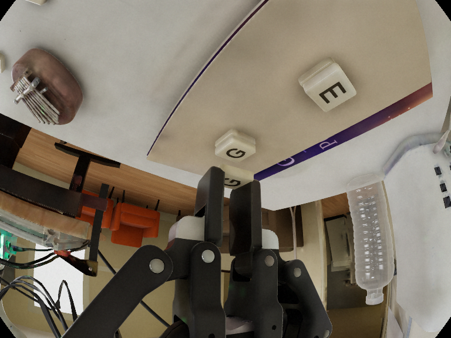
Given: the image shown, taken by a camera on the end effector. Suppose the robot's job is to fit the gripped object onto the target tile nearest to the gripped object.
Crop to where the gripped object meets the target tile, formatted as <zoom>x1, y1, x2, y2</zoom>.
<zoom>170, 110, 270, 210</zoom>
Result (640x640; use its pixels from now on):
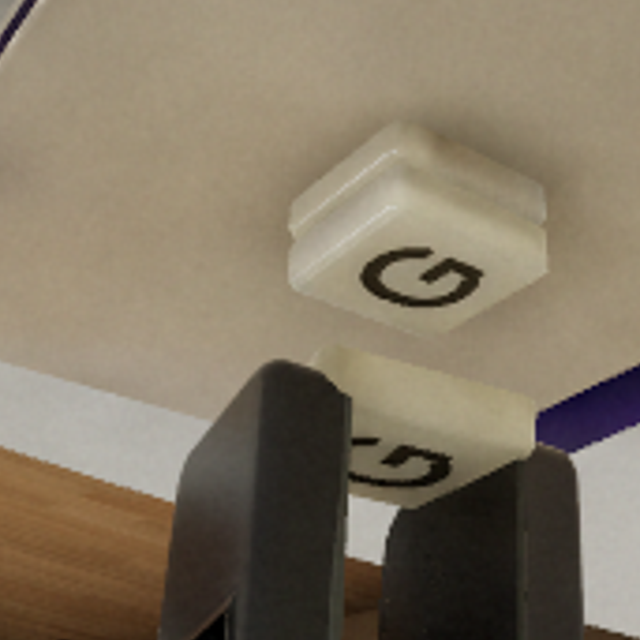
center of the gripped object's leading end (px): (392, 411)
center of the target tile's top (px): (417, 281)
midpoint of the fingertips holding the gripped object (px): (378, 455)
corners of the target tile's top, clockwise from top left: (280, 290), (399, 203), (557, 274), (431, 346)
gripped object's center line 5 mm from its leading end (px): (387, 465)
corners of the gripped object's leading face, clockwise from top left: (325, 339), (543, 398), (446, 470), (255, 423)
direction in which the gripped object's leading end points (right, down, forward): [0.11, -0.89, 0.43]
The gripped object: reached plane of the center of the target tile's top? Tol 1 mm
no
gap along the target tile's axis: 17.0 mm
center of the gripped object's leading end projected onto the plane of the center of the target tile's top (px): (393, 245)
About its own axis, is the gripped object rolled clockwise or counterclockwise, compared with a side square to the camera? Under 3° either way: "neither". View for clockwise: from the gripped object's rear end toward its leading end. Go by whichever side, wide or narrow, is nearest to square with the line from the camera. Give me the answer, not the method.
clockwise
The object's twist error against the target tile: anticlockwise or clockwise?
The twist error is anticlockwise.
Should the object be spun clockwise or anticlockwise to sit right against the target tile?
clockwise
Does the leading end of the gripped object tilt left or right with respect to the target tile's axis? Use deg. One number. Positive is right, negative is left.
+5
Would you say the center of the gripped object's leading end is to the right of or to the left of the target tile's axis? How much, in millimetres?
2.3 mm left
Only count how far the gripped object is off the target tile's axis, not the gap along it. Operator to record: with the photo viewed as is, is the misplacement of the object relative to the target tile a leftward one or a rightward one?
Leftward
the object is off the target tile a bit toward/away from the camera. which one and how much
toward, 6.6 mm
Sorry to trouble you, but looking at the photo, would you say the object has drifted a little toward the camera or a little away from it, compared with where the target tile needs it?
toward
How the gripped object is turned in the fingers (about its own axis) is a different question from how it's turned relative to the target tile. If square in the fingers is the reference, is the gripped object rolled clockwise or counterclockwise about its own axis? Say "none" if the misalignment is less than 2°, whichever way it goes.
counterclockwise
